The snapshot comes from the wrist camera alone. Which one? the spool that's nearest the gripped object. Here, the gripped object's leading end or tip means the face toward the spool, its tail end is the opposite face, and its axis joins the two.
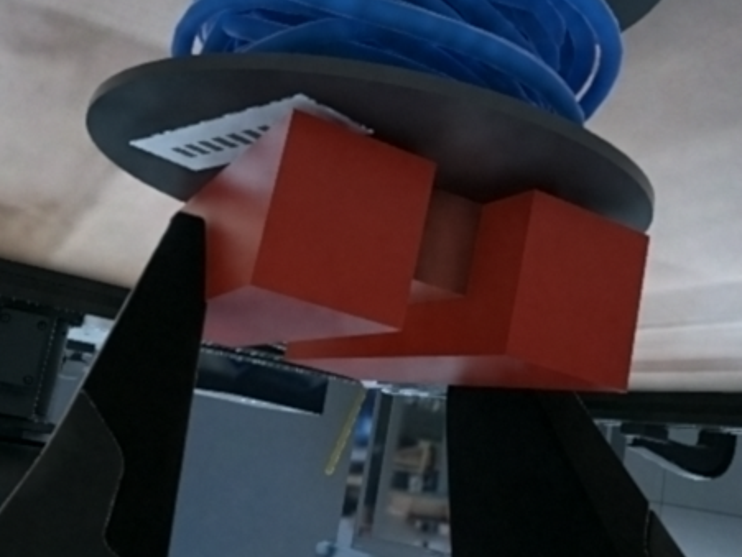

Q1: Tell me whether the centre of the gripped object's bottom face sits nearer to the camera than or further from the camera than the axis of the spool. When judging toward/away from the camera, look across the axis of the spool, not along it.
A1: Further
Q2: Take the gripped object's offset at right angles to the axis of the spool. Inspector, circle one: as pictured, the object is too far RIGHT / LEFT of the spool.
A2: Right
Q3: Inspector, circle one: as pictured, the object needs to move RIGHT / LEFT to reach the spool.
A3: Left
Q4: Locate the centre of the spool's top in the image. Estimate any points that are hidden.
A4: [363, 194]
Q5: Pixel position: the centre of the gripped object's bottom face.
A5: [367, 224]
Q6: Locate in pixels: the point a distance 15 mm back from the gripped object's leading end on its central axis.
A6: [344, 329]
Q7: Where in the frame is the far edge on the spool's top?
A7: [353, 253]
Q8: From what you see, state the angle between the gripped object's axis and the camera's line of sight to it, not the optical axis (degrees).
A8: 75.5°
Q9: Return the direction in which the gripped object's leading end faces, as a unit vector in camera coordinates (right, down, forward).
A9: [0.21, -0.95, 0.21]
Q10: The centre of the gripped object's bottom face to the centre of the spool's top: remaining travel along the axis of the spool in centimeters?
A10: 0.2 cm
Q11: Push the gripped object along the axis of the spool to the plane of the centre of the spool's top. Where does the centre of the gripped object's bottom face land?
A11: [369, 214]
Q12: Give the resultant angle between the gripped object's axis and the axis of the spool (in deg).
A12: 2.2°
